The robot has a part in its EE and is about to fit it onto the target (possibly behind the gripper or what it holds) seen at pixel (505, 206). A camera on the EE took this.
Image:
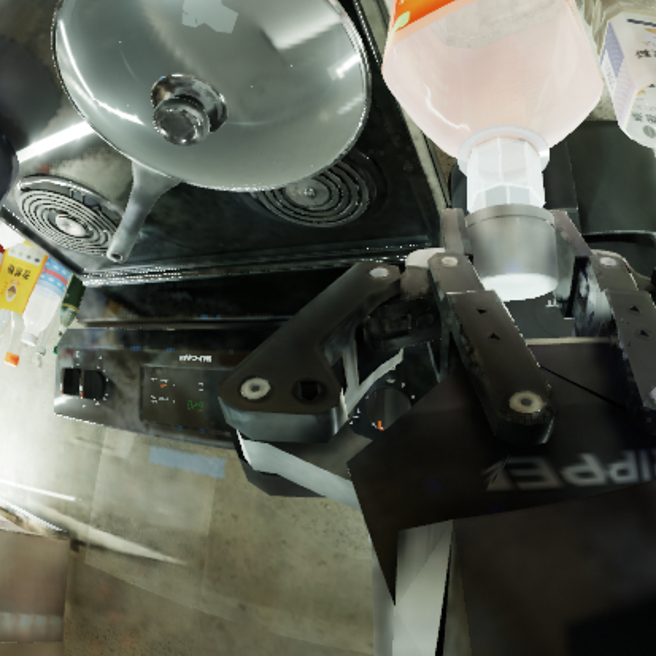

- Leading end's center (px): [507, 222]
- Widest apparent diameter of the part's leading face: 93 px
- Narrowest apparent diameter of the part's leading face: 39 px
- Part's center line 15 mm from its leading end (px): [510, 264]
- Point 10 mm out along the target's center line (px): [506, 231]
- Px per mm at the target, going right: 2.9
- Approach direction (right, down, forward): [0.06, -0.88, 0.48]
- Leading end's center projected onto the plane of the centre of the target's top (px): [506, 211]

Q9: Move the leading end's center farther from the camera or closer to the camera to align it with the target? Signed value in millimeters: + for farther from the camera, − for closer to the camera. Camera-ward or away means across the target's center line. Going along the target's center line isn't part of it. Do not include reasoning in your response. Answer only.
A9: -2.8

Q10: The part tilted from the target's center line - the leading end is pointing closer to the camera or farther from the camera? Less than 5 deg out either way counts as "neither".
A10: Closer

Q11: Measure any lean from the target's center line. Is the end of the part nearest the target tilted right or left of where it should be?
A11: left

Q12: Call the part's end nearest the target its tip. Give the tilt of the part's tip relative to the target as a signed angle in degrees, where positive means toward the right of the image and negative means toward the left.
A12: -2°
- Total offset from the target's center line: 2.8 mm
